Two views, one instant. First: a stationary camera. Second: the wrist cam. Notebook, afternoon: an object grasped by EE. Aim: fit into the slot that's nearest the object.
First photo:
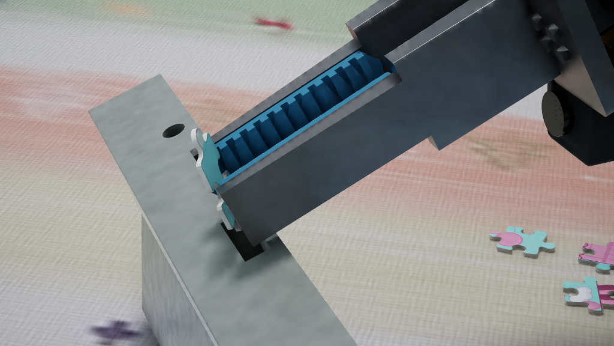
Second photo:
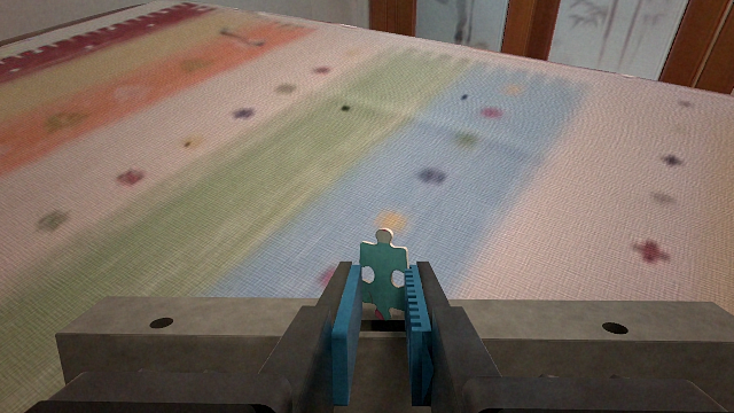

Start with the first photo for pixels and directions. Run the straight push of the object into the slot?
No. Turn the object 24 deg counterclockwise, as seen from its tail end. Then guide it straight in.

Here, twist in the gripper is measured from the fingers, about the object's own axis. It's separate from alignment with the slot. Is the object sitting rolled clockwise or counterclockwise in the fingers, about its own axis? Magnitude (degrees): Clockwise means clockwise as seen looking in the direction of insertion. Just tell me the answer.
24 deg clockwise

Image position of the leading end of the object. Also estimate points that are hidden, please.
(241,227)

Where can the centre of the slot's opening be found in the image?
(244,235)

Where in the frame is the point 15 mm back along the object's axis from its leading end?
(217,179)

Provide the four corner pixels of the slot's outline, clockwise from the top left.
(220,223), (244,210), (270,248), (245,261)

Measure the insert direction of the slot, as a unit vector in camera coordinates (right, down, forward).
[0.35, 0.79, 0.50]

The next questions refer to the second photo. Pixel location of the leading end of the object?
(383,319)

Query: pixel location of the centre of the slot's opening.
(382,325)

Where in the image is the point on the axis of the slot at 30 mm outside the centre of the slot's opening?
(381,233)

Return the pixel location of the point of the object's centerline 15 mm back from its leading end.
(383,274)

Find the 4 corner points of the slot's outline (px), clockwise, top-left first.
(348,319), (416,320), (418,331), (346,331)

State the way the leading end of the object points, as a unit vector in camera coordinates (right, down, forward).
[0.01, 0.97, 0.25]

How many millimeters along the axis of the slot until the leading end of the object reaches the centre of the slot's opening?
2.1 mm

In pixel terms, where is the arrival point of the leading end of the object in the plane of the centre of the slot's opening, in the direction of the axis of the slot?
(383,325)

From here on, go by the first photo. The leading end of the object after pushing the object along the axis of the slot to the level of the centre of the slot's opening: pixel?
(244,234)
